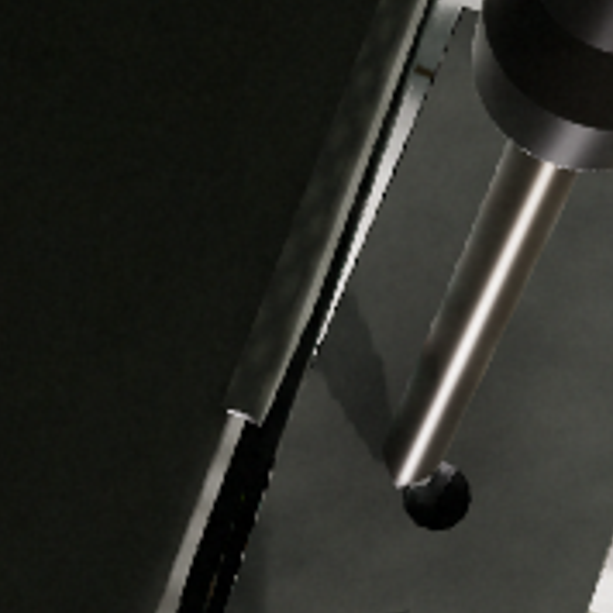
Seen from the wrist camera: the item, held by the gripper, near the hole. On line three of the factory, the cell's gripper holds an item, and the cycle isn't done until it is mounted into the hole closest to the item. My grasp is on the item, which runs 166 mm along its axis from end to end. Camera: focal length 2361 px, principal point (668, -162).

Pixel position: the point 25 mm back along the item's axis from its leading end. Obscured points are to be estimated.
(445, 377)
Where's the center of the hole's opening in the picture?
(436, 495)
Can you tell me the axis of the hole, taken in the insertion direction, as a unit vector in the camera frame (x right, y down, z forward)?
[-0.20, 0.43, 0.88]
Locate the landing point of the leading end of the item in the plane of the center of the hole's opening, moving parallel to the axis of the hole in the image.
(399, 481)
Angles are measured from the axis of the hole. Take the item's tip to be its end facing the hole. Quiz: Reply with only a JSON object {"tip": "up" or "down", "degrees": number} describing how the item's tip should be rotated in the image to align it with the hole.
{"tip": "up", "degrees": 9}
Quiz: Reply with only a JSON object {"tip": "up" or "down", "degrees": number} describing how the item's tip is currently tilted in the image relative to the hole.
{"tip": "down", "degrees": 9}
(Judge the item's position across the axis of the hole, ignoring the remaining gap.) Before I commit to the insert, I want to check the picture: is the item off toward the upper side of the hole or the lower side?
It's off toward the upper side in the picture.
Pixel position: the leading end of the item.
(401, 476)
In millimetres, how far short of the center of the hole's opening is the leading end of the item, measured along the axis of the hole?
Can't tell exactly from nearly end-on: probably 0 to 13 mm. A side view would settle it.
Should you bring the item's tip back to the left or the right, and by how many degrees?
The right, 2°
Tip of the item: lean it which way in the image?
Right
